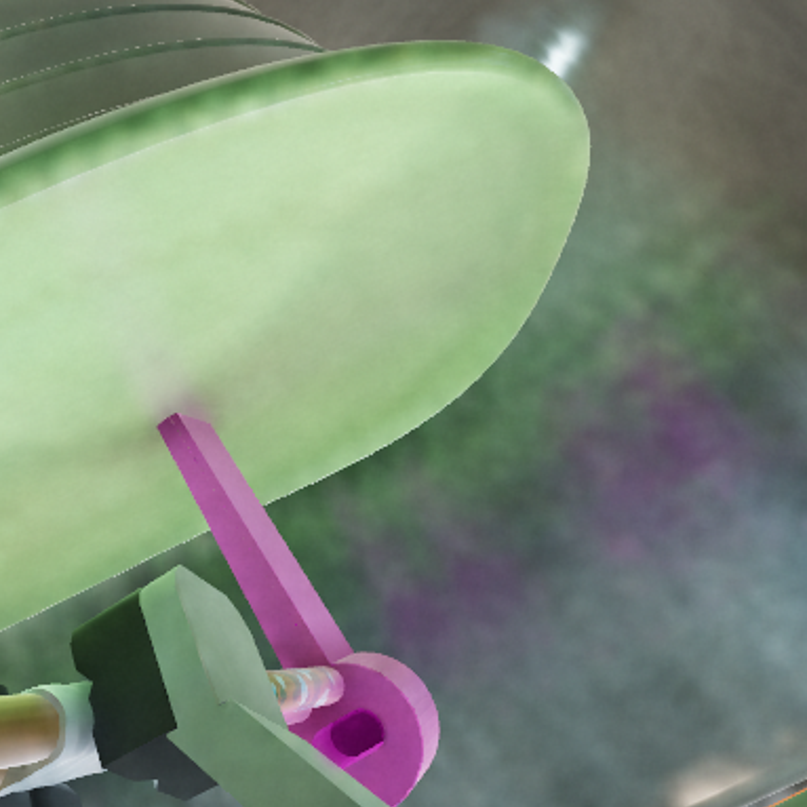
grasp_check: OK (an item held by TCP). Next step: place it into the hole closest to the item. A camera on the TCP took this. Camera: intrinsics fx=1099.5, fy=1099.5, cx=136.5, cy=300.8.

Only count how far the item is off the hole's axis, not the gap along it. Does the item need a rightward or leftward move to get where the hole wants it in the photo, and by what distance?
Rightward, 6.2 mm

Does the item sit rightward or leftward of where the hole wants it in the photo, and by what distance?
Leftward, 6.2 mm

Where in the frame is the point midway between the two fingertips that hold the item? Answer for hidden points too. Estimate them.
(58, 657)

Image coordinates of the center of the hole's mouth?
(347, 739)

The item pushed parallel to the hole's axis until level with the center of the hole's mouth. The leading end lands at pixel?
(314, 693)

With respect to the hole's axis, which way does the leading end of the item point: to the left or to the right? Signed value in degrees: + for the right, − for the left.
+2

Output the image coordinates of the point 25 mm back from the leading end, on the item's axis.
(275, 700)

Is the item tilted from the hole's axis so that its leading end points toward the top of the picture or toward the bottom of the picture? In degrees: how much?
Down, 4 deg

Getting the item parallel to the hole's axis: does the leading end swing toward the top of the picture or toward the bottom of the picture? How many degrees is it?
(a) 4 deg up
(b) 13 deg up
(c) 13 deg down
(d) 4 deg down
a

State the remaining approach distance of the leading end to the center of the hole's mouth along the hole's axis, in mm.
Can't tell exactly when looking along the axis: about 0 to 11 mm. A look from the side would help.

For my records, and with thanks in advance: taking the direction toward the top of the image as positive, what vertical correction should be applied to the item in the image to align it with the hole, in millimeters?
-8.2 mm

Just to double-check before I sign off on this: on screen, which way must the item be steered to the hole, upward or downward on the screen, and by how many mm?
Downward, 8.2 mm

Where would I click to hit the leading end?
(312, 694)
